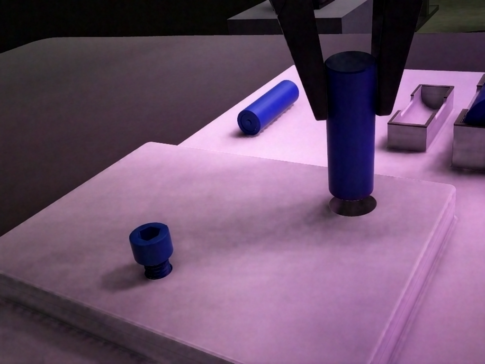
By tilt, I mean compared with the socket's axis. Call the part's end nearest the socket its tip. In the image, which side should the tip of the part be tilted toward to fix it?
Right

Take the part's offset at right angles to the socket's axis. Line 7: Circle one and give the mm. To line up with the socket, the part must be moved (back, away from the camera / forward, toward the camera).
Forward, toward the camera, 2.4 mm

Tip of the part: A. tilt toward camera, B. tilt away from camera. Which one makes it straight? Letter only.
A

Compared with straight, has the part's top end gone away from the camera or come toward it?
Toward
